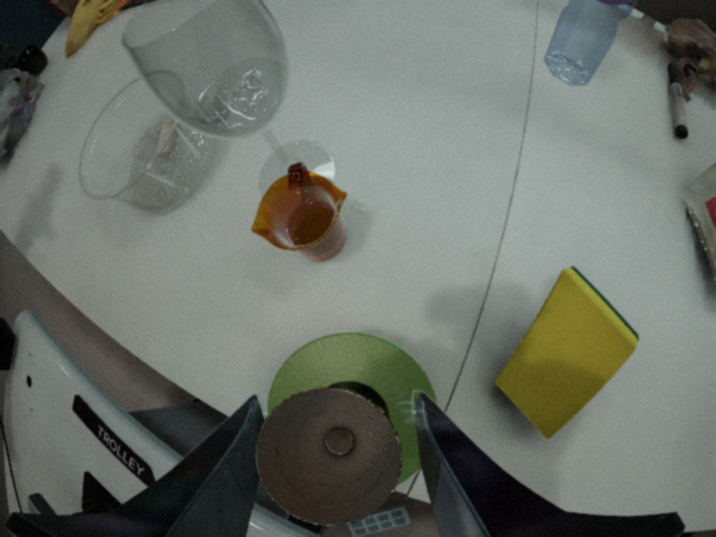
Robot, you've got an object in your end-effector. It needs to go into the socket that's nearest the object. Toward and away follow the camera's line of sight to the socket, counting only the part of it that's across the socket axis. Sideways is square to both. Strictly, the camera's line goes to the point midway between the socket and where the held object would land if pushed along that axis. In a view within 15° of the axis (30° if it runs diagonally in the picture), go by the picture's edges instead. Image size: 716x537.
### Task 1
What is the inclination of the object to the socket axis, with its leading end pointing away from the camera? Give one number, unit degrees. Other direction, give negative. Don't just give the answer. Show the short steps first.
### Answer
Leading end at (348, 428)
50 mm back along its center line: (343, 435)
If it were straight, that would be at (332, 454)
The difference has a component of 20.9 px closer to the camera
At about 1.75 px/mm, that's 20.9 / 1.75 = 11.9 mm
Its rear end leans asin(11.9 / 50) = 14° that way, so its leading end points farther from the camera
Answer: 14

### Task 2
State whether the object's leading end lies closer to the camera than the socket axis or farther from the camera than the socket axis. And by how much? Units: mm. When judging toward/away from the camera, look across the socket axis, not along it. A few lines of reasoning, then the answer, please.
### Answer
Leading end at (348, 428), socket at (349, 419)
Gap along the axis ≈ 7.1 mm
Pushed straight in, it lands at (350, 425)
Its miss has a component of 4.7 px farther from the camera
Scale that way ≈ 1.38 px/mm
Offset = 4.7 / 1.38 = 3.4 mm
Answer: Farther, 3.4 mm

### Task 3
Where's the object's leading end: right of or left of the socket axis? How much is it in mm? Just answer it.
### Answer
Right, 2.9 mm
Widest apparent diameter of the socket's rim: 79 px
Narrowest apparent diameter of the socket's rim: 73 px
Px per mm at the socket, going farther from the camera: 1.4
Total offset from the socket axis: 4.5 mm
